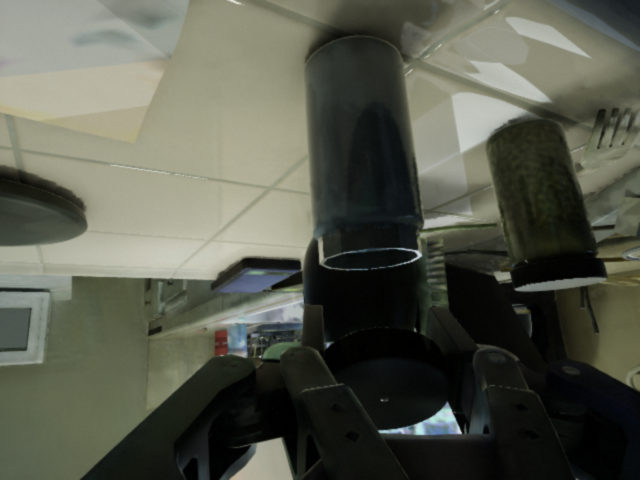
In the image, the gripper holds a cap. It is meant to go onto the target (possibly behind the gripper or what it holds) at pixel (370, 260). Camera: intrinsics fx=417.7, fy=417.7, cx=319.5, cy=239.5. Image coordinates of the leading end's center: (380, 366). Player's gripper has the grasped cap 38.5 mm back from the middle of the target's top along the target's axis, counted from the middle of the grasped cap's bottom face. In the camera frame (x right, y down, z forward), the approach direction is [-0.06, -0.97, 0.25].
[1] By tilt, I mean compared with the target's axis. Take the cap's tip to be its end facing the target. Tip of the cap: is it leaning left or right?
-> Left.
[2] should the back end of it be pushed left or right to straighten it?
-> left
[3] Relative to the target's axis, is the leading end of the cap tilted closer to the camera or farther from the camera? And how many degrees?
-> 37° farther
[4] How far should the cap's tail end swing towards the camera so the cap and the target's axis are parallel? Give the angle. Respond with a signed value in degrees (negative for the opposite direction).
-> -37
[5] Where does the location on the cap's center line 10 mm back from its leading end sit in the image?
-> (383, 392)
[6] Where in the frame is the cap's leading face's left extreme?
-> (318, 372)
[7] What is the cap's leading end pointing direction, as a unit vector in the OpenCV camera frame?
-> [0.00, -0.63, 0.78]
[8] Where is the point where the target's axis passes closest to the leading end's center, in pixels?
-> (380, 366)
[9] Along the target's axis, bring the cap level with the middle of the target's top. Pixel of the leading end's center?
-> (370, 260)
